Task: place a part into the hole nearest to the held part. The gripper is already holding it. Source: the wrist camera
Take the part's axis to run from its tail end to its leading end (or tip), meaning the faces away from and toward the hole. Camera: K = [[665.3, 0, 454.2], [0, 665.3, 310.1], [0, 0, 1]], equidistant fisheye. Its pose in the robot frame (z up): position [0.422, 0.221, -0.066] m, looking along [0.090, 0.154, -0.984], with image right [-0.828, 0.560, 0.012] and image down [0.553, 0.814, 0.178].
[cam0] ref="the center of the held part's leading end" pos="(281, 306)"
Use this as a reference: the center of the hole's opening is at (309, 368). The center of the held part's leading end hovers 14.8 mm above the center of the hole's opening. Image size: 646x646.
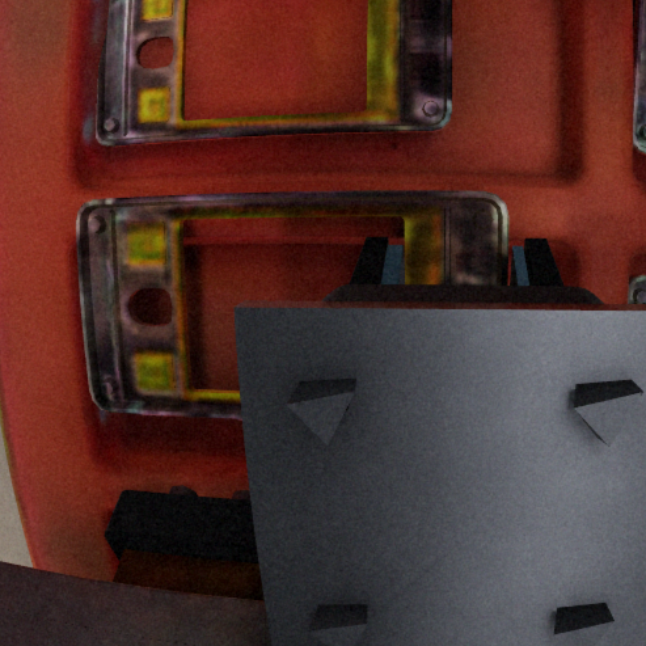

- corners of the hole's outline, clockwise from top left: (71, 237), (579, 234), (565, 493), (97, 475)
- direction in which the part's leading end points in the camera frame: [0.00, -0.18, 0.98]
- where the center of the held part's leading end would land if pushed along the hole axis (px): (296, 295)
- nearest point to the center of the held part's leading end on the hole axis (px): (296, 386)
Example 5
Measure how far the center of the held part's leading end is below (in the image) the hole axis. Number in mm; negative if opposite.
-18
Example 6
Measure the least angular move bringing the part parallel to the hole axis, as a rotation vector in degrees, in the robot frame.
[0, 0, 0]
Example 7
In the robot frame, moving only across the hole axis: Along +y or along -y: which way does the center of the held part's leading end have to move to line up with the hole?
+y
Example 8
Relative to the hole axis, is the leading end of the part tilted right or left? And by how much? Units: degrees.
right, 0.4 degrees
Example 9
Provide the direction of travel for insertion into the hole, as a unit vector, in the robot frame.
[0.00, 0.00, -1.00]
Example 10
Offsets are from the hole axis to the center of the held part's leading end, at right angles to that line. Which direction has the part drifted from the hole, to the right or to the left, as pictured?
It has drifted to the left.
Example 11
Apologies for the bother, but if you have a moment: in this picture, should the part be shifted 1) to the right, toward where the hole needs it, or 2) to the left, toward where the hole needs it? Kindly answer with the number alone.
1
